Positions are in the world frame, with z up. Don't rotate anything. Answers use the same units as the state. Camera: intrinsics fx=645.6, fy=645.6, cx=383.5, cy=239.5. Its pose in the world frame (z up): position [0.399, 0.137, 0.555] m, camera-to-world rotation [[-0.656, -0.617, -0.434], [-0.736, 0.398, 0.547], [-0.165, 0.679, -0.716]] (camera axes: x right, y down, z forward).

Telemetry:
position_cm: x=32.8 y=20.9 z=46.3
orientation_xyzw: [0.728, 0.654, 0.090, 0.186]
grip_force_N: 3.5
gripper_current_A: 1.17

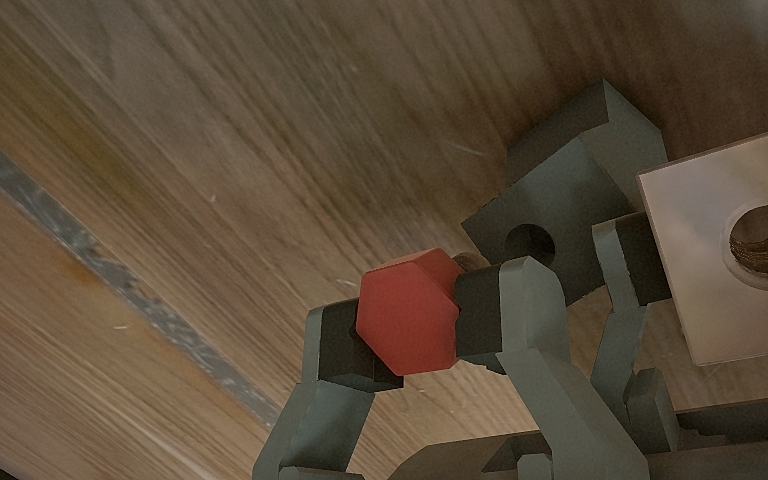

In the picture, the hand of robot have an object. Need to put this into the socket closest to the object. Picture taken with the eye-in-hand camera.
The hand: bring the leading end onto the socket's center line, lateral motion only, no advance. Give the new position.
x=32.7 y=19.9 z=46.4
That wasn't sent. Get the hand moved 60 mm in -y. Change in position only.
x=0.0 y=-6.0 z=0.0
